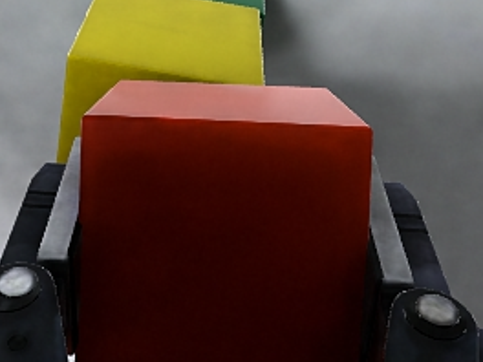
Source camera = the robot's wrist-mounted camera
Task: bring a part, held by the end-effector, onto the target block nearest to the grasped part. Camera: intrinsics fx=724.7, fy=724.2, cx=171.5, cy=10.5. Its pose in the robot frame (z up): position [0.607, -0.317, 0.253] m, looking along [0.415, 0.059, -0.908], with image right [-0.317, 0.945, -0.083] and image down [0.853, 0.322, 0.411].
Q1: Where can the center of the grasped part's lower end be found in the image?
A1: (219, 187)
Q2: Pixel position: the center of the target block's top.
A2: (152, 154)
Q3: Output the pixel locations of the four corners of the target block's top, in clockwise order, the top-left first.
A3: (66, 54), (266, 89), (229, 244), (49, 212)
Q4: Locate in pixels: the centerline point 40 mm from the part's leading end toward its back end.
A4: (220, 247)
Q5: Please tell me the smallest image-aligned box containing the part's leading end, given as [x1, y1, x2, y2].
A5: [112, 79, 328, 295]
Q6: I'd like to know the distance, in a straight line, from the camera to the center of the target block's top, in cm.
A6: 19.1 cm
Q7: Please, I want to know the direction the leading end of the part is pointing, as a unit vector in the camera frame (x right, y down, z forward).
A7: [0.06, -0.03, 1.00]
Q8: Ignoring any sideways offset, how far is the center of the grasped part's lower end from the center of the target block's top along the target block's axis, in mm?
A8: 14.6 mm
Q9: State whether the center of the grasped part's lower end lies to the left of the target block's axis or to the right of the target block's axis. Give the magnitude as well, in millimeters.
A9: right, 17.3 mm
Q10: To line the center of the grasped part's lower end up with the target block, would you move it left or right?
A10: left
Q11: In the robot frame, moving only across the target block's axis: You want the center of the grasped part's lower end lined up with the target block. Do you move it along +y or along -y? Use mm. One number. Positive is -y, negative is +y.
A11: +15.9
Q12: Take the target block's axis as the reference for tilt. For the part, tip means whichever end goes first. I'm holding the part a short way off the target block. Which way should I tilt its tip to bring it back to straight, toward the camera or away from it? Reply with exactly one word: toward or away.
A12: toward
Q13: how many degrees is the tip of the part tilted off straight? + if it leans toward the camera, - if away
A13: -23°
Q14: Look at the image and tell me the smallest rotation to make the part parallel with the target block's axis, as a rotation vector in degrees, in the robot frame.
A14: [-6, 22, 0]
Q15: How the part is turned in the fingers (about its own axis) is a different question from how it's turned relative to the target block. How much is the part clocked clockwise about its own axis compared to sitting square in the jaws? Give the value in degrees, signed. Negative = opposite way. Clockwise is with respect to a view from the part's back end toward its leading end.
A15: -1
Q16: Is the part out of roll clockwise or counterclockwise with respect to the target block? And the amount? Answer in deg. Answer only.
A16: counterclockwise, 8 degrees
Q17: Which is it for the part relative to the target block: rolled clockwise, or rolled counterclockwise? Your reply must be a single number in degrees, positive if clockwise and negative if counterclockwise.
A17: -8
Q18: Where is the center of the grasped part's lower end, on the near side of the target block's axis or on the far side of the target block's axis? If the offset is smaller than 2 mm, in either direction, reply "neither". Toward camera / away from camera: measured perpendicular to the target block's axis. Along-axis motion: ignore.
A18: near side
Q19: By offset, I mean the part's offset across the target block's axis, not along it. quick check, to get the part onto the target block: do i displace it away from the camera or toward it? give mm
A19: away from the camera, 3.8 mm
